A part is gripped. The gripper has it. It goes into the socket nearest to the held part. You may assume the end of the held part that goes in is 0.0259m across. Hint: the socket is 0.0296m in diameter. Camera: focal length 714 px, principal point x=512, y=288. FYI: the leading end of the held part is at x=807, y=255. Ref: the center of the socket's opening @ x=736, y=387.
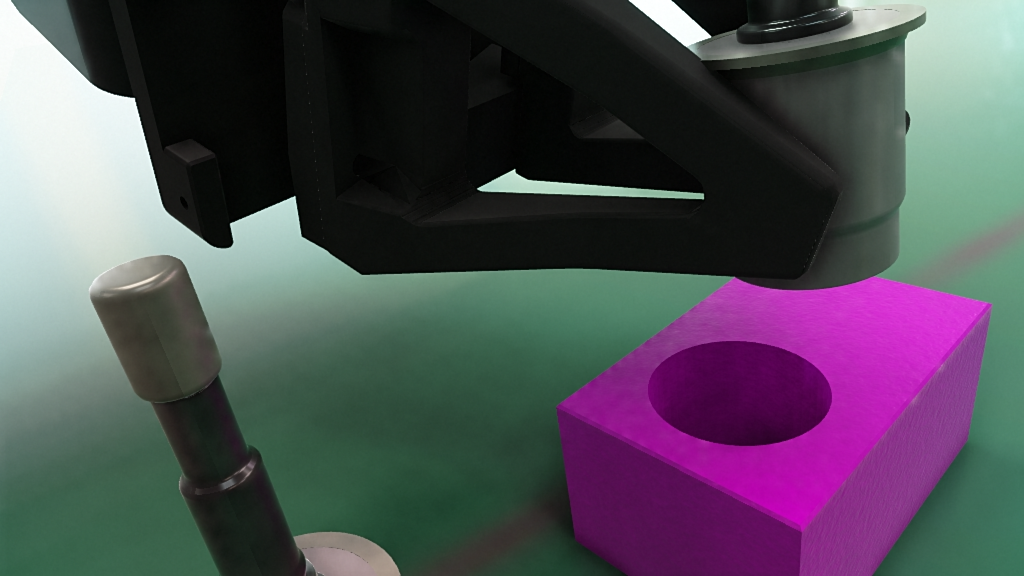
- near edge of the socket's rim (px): x=731, y=445
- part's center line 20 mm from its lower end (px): x=799, y=124
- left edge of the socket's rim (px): x=648, y=382
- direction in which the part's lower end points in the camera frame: [0.22, 0.90, 0.39]
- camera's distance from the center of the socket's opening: 12.8 cm
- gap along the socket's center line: 24.7 mm
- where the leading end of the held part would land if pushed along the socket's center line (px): x=801, y=388
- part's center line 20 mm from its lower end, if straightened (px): x=814, y=124
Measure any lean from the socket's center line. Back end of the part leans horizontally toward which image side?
Left
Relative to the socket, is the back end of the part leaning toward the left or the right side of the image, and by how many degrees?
Toward the left side, 5 degrees
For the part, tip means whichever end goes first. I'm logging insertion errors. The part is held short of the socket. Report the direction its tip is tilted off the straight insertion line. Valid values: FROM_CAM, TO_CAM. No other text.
TO_CAM
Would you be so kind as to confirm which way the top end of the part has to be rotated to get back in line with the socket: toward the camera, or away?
Toward
